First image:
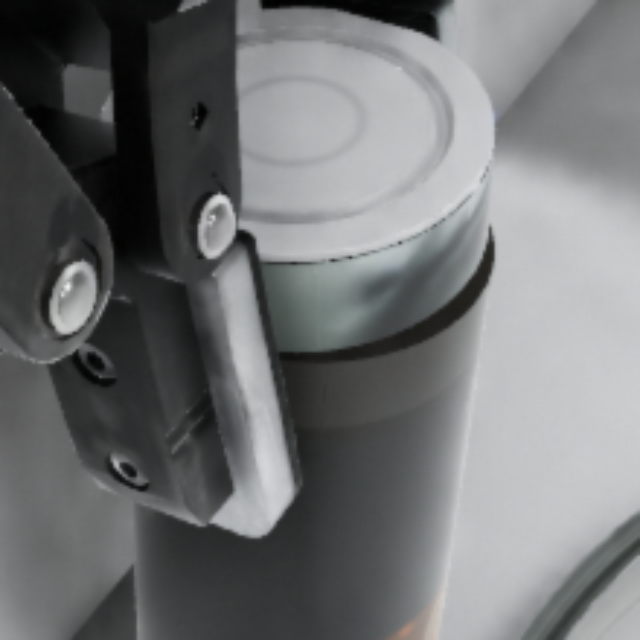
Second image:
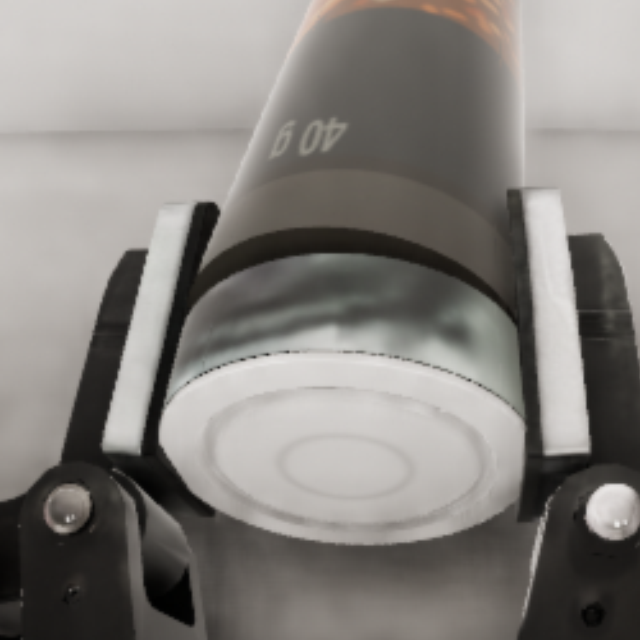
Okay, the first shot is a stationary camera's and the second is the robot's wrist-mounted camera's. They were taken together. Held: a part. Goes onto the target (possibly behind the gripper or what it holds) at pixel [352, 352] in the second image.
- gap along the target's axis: 2.4 mm
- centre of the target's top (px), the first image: [305, 230]
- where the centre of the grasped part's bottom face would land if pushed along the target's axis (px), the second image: [355, 357]
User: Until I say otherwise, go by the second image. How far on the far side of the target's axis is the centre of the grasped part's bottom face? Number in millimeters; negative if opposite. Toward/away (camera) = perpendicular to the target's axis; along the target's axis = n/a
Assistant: 0.9
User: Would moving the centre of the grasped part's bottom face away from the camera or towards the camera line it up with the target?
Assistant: towards
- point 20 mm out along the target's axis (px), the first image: [313, 76]
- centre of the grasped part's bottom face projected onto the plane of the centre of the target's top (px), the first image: [296, 229]
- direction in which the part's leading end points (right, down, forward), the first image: [0.08, 0.79, 0.61]
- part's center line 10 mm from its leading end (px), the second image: [347, 447]
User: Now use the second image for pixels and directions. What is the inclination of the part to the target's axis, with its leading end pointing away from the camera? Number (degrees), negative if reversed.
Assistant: 0
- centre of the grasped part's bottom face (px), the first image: [297, 211]
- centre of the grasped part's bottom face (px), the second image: [352, 373]
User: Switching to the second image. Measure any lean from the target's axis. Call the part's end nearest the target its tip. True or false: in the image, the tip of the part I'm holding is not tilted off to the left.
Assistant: False
